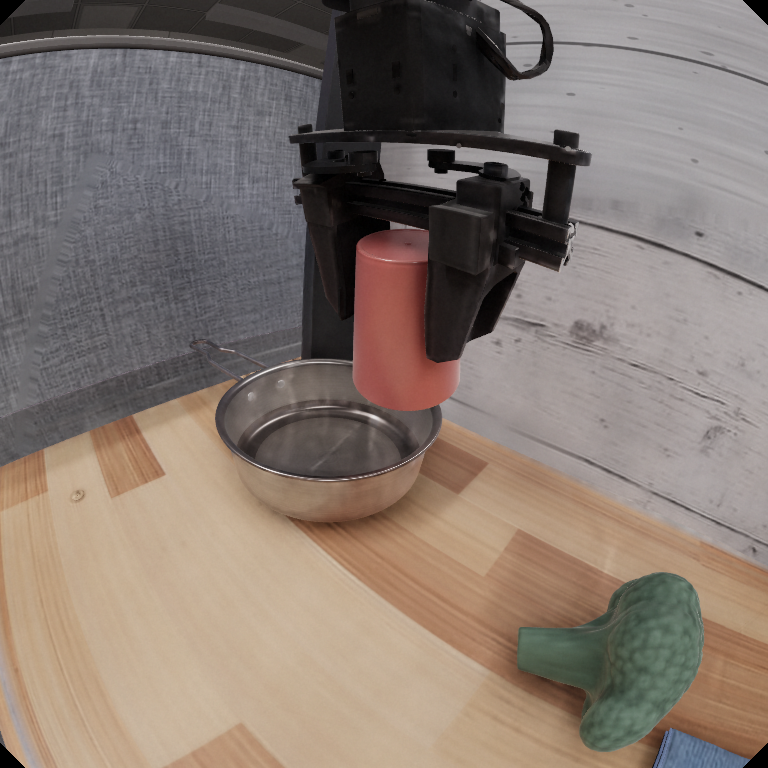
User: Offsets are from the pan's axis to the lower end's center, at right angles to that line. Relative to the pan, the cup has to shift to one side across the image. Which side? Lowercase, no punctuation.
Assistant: left

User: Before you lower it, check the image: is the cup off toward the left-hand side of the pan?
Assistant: No

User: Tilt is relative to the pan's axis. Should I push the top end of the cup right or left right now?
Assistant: Right

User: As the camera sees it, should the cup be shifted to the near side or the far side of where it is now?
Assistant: the far side

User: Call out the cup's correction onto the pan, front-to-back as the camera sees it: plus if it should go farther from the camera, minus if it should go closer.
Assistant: +4.5 mm

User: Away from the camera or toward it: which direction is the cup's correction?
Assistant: Away from the camera.

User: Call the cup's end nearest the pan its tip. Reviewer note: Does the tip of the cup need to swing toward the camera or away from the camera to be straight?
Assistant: The tip needs to swing 15° toward the camera.

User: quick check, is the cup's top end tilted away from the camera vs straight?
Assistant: no
